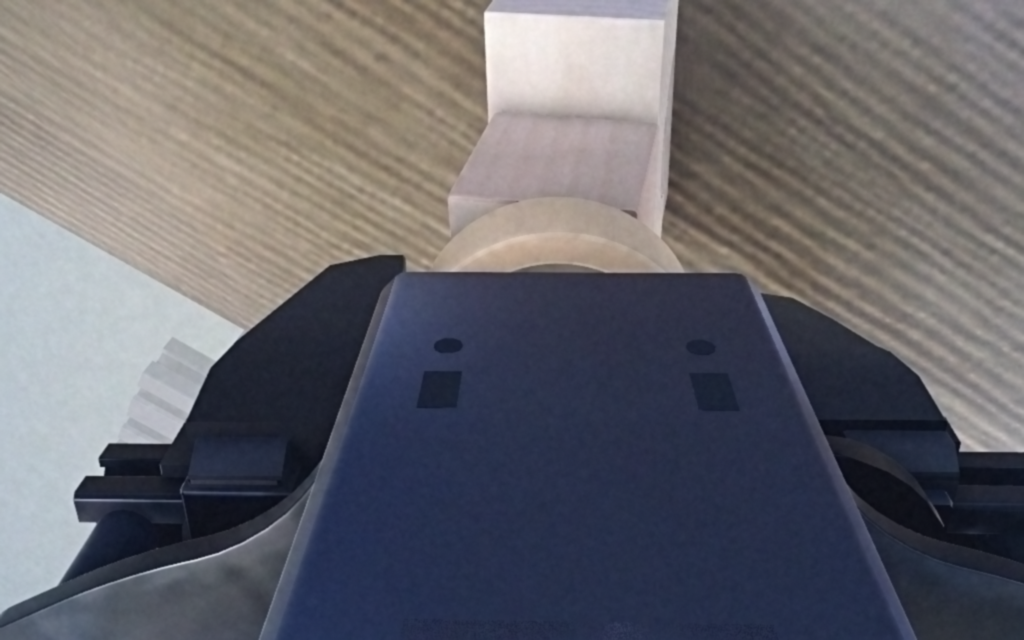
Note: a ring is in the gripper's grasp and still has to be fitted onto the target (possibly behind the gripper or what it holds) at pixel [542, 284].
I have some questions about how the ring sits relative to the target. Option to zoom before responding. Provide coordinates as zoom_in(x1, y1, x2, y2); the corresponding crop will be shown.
zoom_in(240, 110, 730, 600)
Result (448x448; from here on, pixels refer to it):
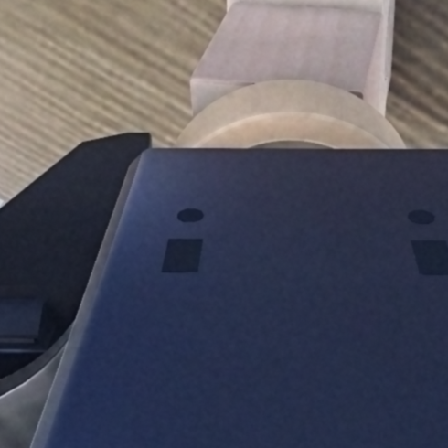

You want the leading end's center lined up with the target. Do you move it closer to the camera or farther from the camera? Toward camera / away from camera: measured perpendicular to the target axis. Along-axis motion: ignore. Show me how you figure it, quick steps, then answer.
Leading end at x=288, y=200, target at x=276, y=159
Gap along the axis ≈ 7.1 mm
Pushed straight on, it lands at x=295, y=175
Its miss has a component of 8.5 px farther from the camera
Scale that way ≈ 4.81 px/mm
Offset = 8.5 / 4.81 = 1.8 mm
So: closer

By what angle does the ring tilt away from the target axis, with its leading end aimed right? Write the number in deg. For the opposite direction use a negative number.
-8

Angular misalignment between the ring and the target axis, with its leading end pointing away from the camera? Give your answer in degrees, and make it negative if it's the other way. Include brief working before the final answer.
If it were straight, the ring would be seen about 38° from end-on
It's seen about 25° from end-on
Its tail end leans 38 - 25 = 13° closer to the camera, so its leading end points farther from the camera
So: 13
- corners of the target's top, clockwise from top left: x=186, y=76, x=366, y=91, x=358, y=237, x=198, y=218
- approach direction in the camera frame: [0.22, -0.58, 0.79]
